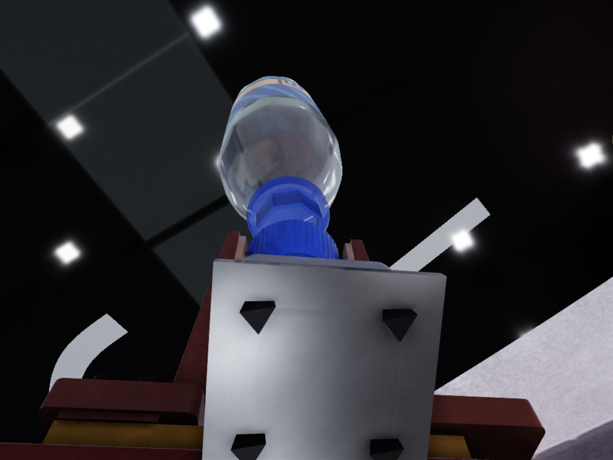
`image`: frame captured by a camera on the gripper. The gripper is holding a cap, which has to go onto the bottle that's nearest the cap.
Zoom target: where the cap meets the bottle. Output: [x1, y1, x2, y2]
[200, 190, 370, 360]
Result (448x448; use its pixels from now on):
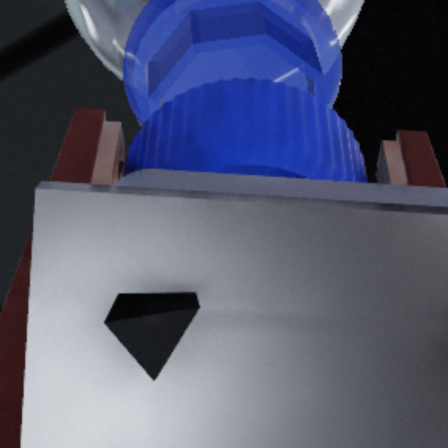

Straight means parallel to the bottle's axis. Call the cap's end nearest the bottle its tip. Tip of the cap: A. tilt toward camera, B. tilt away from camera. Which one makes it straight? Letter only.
B

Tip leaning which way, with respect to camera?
Toward the camera.

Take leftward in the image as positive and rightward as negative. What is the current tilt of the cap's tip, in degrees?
-4°

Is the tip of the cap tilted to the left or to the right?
The tip is tilted to the right.

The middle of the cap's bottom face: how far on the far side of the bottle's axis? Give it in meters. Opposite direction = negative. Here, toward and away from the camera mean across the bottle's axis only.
0.003

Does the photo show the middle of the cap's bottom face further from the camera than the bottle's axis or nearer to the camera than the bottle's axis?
further
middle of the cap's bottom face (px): x=244, y=181
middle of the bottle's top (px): x=240, y=118
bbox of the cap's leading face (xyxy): [123, 78, 365, 275]
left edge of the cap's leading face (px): x=125, y=194
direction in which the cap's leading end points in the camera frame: [-0.03, -0.52, 0.85]
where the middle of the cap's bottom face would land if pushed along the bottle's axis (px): x=238, y=139
